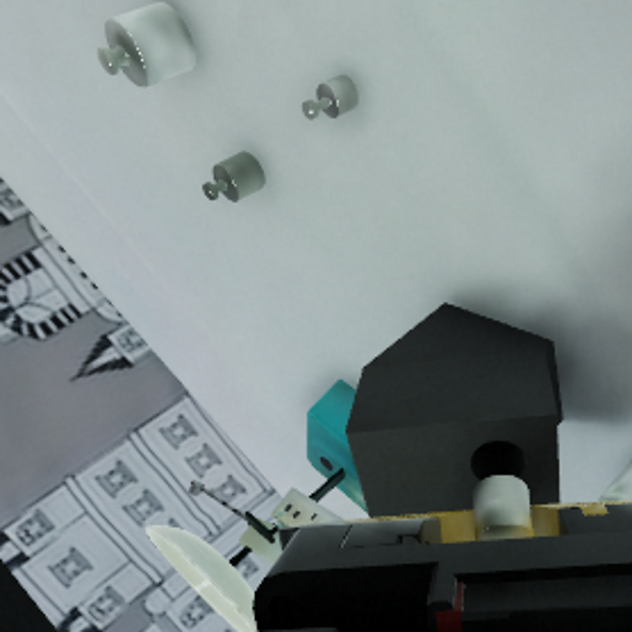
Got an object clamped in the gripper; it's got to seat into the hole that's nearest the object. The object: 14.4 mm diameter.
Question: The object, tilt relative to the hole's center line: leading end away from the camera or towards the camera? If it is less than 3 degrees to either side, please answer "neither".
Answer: Towards
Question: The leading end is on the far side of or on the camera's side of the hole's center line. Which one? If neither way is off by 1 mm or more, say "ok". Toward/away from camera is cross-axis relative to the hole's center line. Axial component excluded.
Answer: Far side
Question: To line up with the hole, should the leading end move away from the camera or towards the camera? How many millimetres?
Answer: 1.6 mm towards
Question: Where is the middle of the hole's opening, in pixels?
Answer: (498, 463)
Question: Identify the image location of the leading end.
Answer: (500, 490)
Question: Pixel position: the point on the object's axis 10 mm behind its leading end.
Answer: (502, 523)
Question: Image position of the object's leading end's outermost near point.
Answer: (499, 473)
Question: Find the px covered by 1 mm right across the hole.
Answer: 3.7
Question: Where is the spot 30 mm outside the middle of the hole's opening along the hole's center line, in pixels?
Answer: (503, 542)
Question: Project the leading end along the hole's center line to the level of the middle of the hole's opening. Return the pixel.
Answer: (498, 468)
